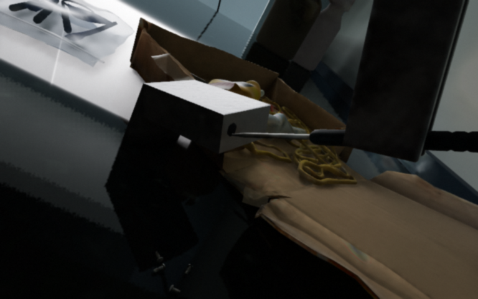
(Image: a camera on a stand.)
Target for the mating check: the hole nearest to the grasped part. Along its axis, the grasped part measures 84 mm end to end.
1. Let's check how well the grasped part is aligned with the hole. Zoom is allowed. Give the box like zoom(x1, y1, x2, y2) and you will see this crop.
zoom(190, 90, 290, 190)
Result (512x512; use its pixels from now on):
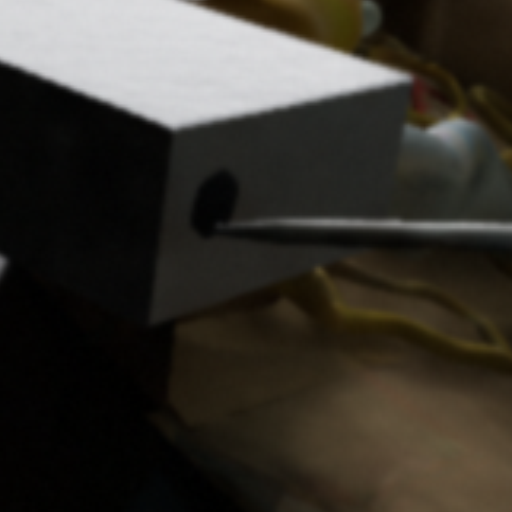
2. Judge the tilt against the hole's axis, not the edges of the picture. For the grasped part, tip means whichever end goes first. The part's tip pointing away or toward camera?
away
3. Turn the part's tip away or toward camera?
toward
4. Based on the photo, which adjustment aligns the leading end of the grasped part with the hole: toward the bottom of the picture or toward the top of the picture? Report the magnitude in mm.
up, 1.7 mm
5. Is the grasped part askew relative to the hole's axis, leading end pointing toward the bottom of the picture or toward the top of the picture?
down
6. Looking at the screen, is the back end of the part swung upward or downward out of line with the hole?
upward
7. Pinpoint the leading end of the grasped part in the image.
[217, 230]
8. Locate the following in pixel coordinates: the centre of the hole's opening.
[215, 204]
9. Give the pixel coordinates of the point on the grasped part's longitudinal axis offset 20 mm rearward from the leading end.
[452, 237]
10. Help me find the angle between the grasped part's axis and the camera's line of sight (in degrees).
52°
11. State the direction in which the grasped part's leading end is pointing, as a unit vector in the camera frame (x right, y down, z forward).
[-0.81, -0.05, 0.59]
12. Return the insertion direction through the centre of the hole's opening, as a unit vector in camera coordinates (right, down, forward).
[-0.76, -0.35, 0.54]
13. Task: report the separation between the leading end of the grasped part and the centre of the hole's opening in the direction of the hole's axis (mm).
1.0 mm
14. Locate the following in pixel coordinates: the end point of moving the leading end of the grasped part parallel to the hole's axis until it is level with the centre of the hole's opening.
[207, 225]
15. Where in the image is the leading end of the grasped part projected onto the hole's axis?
[224, 208]
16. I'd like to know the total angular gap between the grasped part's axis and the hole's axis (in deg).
18°
